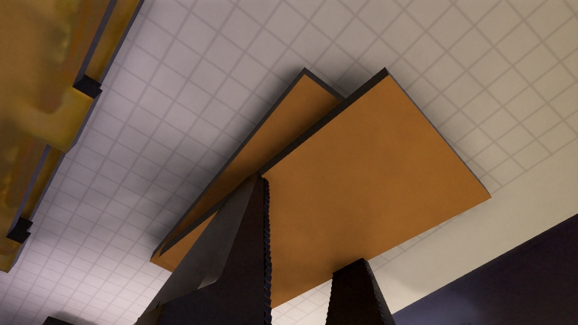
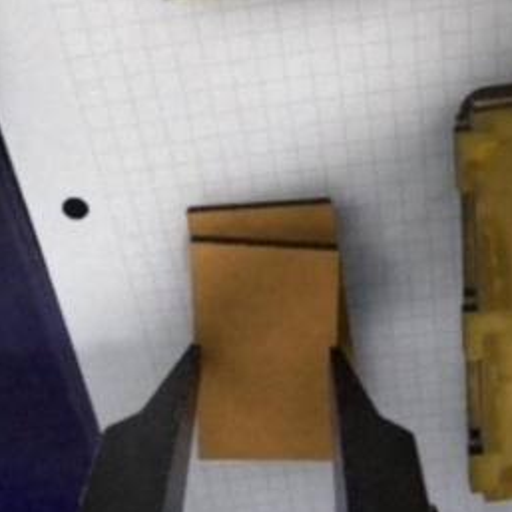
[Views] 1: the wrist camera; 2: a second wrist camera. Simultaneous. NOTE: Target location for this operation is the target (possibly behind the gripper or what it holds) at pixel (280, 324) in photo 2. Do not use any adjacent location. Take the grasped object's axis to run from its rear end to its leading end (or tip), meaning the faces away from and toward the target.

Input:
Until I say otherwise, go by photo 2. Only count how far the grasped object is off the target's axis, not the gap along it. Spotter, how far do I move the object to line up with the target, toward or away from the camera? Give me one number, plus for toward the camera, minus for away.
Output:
+7.0 mm
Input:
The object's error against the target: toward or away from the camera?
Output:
Away
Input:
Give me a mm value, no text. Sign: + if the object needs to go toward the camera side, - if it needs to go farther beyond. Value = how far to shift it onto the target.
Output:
7.0
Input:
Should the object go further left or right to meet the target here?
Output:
right
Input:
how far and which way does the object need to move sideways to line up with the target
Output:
2.9 mm right
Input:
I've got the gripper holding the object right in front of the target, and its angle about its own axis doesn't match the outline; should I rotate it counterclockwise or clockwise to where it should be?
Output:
Rotate it 8° counterclockwise.
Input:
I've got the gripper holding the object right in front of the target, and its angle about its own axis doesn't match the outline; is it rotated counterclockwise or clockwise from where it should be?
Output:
It's rotated 8° clockwise from where it should be.
